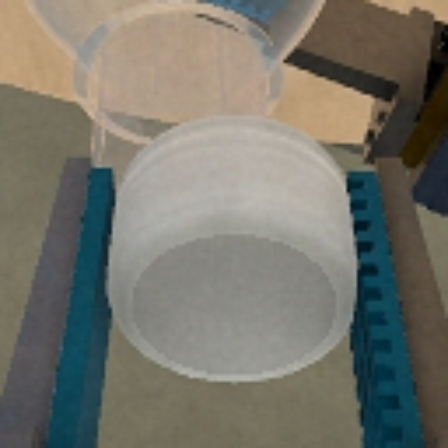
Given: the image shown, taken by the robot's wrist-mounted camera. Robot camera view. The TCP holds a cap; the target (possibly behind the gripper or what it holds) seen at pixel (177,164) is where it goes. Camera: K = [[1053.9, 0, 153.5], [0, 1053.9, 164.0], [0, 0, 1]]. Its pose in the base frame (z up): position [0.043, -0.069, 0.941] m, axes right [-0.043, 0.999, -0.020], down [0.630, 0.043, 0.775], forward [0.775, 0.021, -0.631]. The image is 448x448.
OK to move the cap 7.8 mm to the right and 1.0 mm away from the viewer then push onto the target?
No. That move goes the wrong way. Swing the cap's rear end 12° away from the viewer, pivoting on its leading end. Move the cap 7.8 mm to the left and 1.0 mm away from the viewer. Then push it straight on.
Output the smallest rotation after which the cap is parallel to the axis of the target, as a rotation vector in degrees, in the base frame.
[-2, 11, 0]
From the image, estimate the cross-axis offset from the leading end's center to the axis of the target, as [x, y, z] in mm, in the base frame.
[1.7, -7.7, 0.0]
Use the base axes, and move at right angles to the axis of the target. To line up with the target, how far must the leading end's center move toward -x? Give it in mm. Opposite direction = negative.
-1.7
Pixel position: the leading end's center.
(232, 197)
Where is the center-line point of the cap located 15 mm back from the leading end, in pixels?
(232, 271)
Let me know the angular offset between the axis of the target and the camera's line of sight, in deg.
51
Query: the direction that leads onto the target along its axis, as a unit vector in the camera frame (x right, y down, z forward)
[0.02, -0.78, 0.63]
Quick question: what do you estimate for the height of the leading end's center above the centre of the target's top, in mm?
7.0
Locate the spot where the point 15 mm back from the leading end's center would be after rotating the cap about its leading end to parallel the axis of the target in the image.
(235, 285)
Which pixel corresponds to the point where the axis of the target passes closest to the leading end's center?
(177, 201)
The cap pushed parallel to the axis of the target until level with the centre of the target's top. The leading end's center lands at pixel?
(230, 159)
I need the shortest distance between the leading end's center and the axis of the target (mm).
7.9
